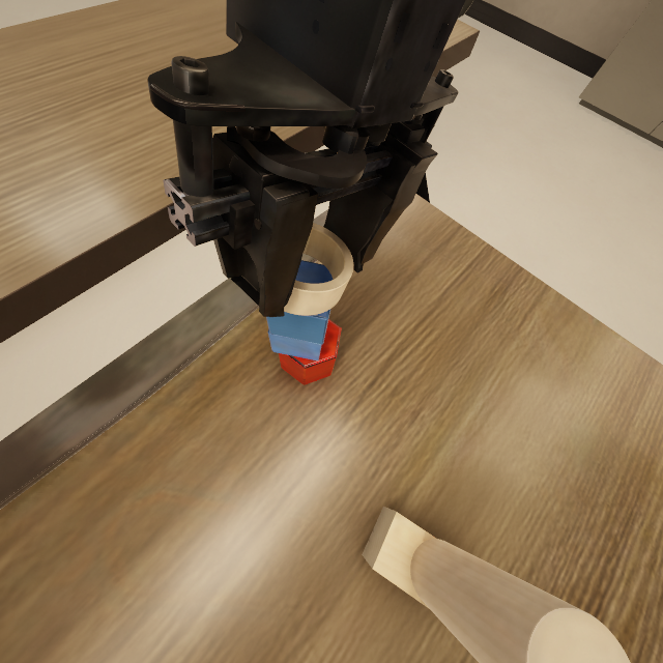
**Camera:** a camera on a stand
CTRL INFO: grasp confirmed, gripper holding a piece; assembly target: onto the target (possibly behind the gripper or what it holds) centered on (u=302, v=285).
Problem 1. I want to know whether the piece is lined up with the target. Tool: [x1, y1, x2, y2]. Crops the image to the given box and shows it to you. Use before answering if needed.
[210, 190, 370, 350]
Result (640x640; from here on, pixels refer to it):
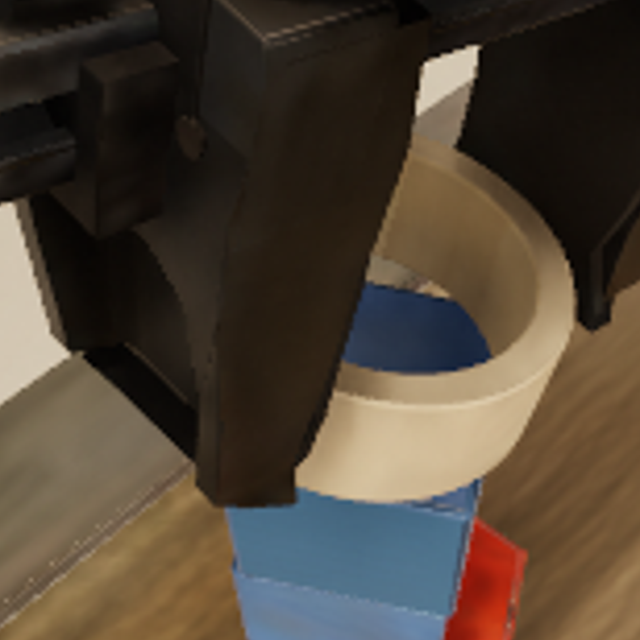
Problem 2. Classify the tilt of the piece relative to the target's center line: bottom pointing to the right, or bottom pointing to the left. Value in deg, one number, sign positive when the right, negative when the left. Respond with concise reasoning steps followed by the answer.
Bottom at [352, 353]
10 mm back along its center line: [372, 287]
If it were straight, that would be at [352, 297]
The difference has a component of 20.0 px to the right
At about 9.87 px/mm, that's 20.0 / 9.87 = 2.0 mm
Its top leans asin(2.0 / 10) = 12° that way, so its bottom points to the left
=> -12
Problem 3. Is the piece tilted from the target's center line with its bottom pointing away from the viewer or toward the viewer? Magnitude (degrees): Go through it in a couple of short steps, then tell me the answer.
If it were straight, the piece would be seen about 35° from end-on
It's seen about 45° from end-on
Its top leans 45 - 35 = 10° away from the viewer, so its bottom points toward the viewer
=> Toward, 10°
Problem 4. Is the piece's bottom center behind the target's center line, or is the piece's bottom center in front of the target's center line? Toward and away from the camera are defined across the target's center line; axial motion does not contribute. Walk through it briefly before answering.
Bottom at [352, 353], target at [370, 382]
Gap along the axis ≈ 7.6 mm
Pushed straight on, it lands at [352, 391]
Its miss has a component of 9.8 px toward the viewer
Scale that way ≈ 7.31 px/mm
Offset = 9.8 / 7.31 = 1.3 mm
=> In front
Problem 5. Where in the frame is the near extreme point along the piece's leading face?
[357, 503]
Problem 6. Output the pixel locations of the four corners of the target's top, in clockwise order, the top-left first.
[276, 257], [518, 308], [473, 519], [206, 464]
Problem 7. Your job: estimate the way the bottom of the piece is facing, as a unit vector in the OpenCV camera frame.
[-0.29, 0.54, 0.79]
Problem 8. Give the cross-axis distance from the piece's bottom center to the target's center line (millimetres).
2.4 mm
